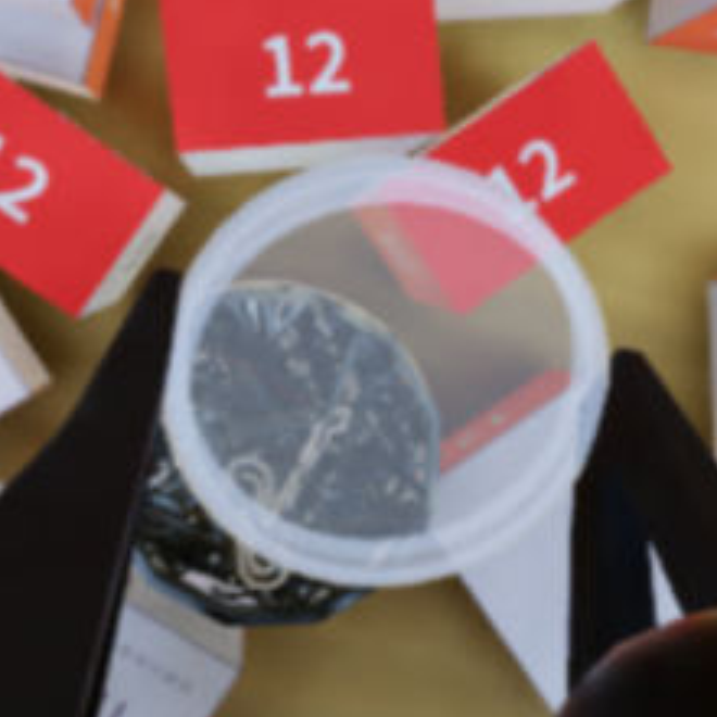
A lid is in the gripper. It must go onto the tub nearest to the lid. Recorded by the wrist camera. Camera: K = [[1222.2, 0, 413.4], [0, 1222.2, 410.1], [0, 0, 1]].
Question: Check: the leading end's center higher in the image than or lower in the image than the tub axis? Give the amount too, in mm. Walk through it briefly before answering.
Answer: Leading end at [383, 370], tub at [272, 461]
Gap along the axis ≈ 15.6 mm
Pushed straight on, it lands at [371, 359]
Its miss has a component of 99.8 px toward the top of the picture
Scale that way ≈ 7.02 px/mm
Offset = 99.8 / 7.02 = 14.2 mm
Final answer: 14.2 mm higher
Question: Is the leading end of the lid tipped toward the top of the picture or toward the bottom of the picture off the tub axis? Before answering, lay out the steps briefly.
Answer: Leading end at [383, 370]
10 mm back along its center line: [392, 401]
If it were straight, that would be at [392, 378]
The difference has a component of 22.8 px toward the bottom of the picture
At about 8.21 px/mm, that's 22.8 / 8.21 = 2.8 mm
Its back end leans asin(2.8 / 10) = 16° that way, so its leading end points toward the top of the picture
Final answer: Up
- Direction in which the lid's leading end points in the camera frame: [-0.13, -0.40, 0.91]
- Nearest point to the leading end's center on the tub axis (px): [274, 482]
